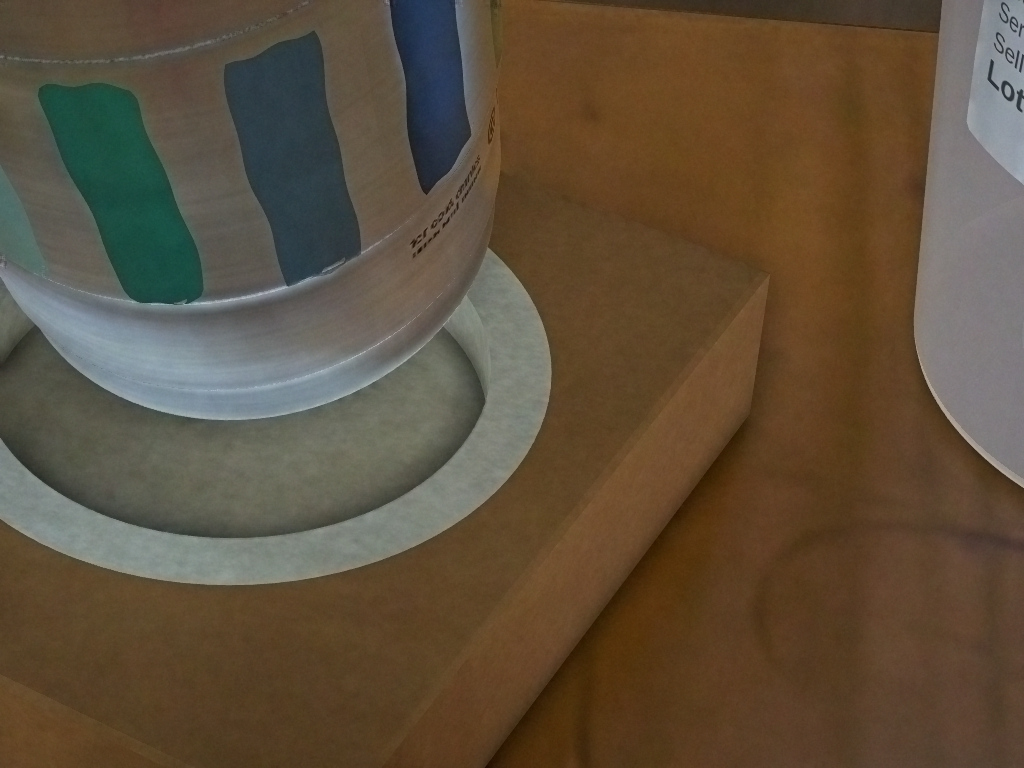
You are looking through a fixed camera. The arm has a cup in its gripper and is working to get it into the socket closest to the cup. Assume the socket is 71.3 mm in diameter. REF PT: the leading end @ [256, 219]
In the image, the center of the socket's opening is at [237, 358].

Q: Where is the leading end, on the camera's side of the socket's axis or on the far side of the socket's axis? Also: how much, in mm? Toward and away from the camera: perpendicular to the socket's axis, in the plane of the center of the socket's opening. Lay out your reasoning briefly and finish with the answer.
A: Leading end at [256, 219], socket at [237, 358]
Gap along the axis ≈ 23.1 mm
Pushed straight in, it lands at [257, 347]
Its miss has a component of 10.7 px away from the camera
Scale that way ≈ 4.69 px/mm
Offset = 10.7 / 4.69 = 2.3 mm
Answer: 2.3 mm to the far side
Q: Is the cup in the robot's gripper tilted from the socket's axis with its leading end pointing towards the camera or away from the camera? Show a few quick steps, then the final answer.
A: If it were straight, the cup would be seen about 51° from end-on
It's seen about 37° from end-on
Its tail end leans 51 - 37 = 14° towards the camera, so its leading end points away from the camera
Answer: away
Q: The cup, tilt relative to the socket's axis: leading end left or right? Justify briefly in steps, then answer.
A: Leading end at [256, 219]
30 mm back along its center line: [215, 81]
If it were straight, that would be at [254, 37]
The difference has a component of 39.5 px left
At about 7.86 px/mm, that's 39.5 / 7.86 = 5.0 mm
Its tail end leans asin(5.0 / 30) = 10° that way, so its leading end points right
Answer: right
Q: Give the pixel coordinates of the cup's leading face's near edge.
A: [270, 422]
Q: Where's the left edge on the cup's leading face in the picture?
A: [18, 244]
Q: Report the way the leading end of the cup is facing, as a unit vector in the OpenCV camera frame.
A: [0.10, 0.53, 0.84]
